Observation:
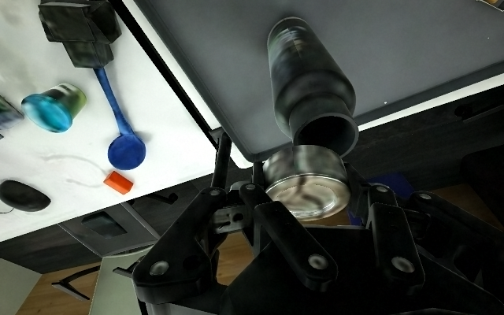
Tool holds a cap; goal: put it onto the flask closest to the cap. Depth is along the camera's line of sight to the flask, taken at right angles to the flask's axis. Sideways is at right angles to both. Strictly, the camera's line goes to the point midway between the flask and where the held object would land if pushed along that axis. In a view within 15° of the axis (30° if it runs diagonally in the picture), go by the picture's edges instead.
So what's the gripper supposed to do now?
Tilt the cap's back end 3 degrees right and 6 degrees toward the camera, pivoting on its leading end. Move the cap 22 mm right and 2 mm toward the camera. Then push it straight on.
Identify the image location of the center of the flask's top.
(325, 140)
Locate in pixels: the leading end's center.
(301, 172)
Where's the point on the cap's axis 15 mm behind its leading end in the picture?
(304, 190)
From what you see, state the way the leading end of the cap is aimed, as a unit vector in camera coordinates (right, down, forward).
[0.03, -0.75, 0.66]
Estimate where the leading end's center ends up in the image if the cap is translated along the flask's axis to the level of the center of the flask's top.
(296, 150)
